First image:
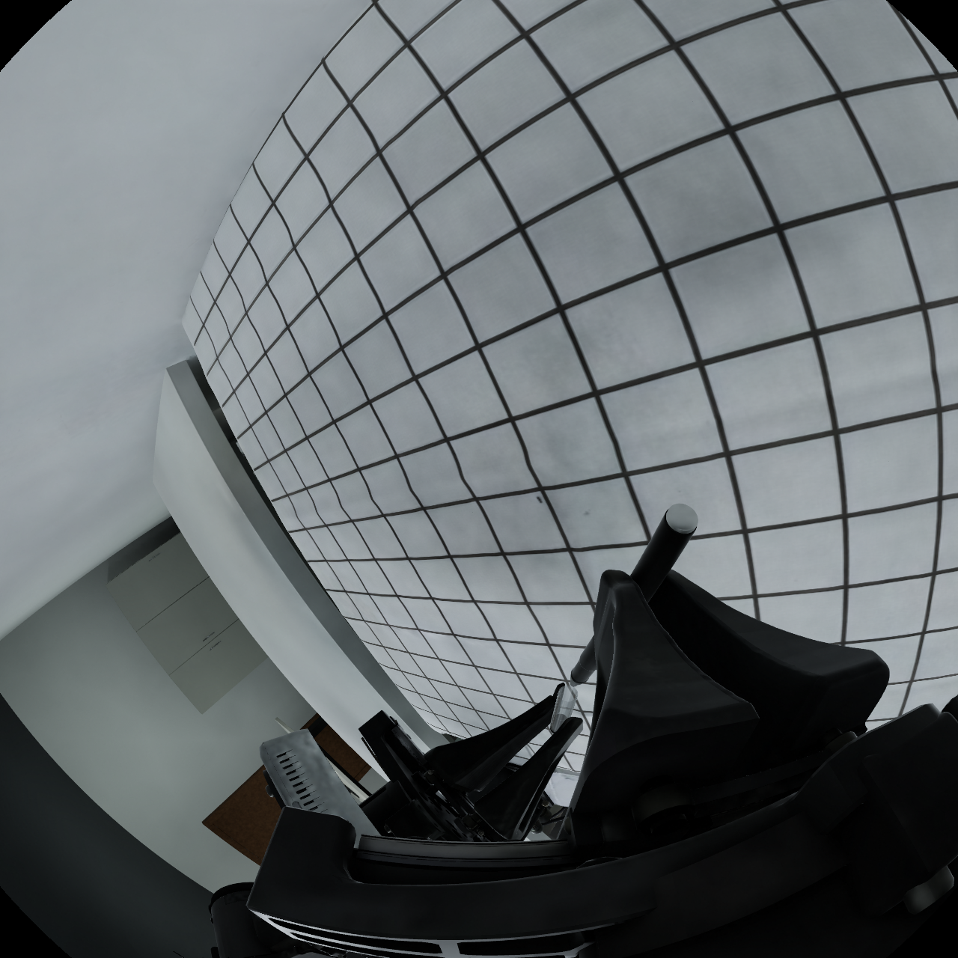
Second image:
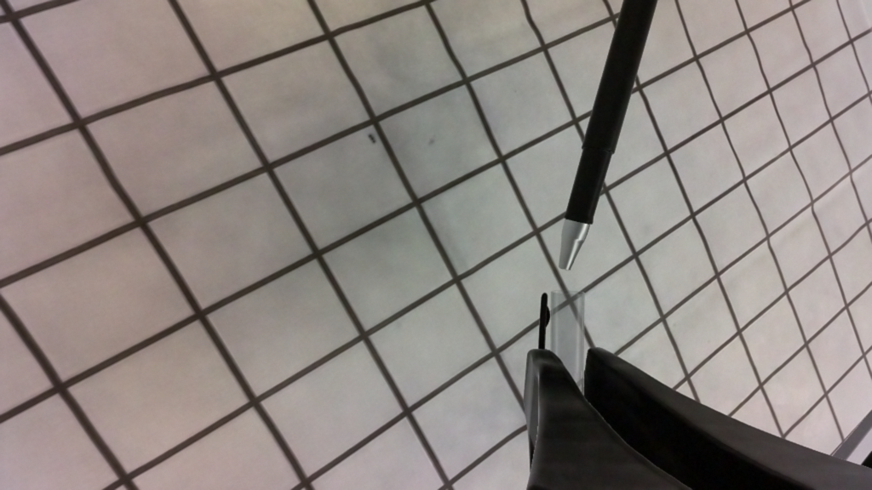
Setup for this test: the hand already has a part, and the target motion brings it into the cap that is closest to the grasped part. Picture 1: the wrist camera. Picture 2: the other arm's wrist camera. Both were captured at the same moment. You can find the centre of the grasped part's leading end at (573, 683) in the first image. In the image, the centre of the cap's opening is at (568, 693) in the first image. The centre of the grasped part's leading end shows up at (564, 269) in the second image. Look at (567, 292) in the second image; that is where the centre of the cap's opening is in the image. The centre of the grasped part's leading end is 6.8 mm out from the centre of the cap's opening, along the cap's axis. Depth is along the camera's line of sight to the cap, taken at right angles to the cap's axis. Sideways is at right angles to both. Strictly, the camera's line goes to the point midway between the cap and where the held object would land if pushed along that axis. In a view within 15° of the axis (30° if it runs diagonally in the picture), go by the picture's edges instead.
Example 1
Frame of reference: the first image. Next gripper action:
Swing the part's back end 6.4° left and 13.5° away from the camera, pivoting on its leading end. Move the part 1 mm left and 2 mm toward the camera. Then guide it straight in.
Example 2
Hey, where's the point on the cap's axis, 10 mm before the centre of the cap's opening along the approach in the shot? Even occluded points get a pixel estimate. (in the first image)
(570, 683)
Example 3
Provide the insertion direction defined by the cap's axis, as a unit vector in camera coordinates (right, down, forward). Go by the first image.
[0.02, 0.83, 0.55]
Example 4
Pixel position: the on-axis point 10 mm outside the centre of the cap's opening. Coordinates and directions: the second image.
(567, 259)
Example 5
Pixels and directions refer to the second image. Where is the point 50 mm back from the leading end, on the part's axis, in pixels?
(610, 105)
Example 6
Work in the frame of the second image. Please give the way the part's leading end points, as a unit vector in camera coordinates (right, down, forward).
[-0.22, 0.96, 0.15]
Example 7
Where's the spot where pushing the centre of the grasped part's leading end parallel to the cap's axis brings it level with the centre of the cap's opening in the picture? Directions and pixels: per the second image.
(563, 291)
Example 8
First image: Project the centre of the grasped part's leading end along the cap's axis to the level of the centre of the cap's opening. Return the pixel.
(571, 690)
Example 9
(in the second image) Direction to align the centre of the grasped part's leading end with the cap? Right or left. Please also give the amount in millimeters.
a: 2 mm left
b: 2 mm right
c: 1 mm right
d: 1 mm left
c
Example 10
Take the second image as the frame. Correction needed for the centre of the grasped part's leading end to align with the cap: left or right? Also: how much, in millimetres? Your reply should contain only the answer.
Right, 1 mm
